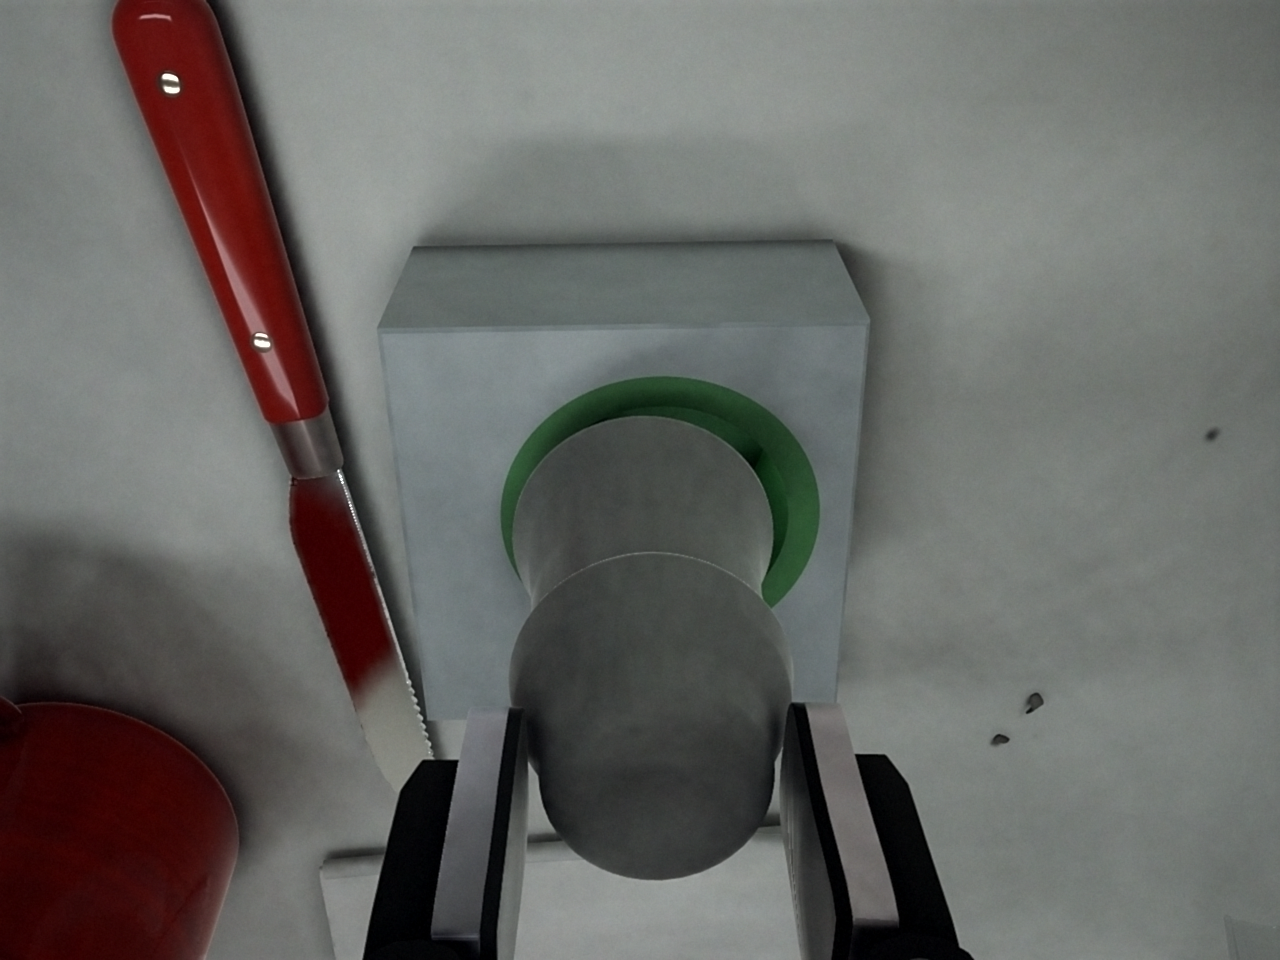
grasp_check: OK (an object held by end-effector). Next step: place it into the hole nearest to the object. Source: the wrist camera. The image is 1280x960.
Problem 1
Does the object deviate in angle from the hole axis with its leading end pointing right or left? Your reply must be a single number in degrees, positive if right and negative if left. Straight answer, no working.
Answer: -1
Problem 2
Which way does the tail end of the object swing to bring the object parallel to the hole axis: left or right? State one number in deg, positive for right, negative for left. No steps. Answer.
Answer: -1
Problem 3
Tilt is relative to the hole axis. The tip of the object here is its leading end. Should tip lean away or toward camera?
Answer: toward
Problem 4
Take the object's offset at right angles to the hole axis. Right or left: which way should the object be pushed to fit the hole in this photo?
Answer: It should be pushed to the right.
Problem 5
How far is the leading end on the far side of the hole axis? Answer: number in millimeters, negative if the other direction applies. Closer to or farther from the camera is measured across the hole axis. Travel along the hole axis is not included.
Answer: -7
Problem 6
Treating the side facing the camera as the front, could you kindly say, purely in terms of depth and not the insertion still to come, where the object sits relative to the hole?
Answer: In front of it
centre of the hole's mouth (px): (660, 521)
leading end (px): (642, 534)
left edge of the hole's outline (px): (532, 527)
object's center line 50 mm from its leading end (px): (652, 700)
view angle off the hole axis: 32 degrees
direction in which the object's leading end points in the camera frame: [-0.02, -0.40, 0.91]
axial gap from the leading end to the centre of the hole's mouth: 15 mm
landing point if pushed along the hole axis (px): (641, 491)
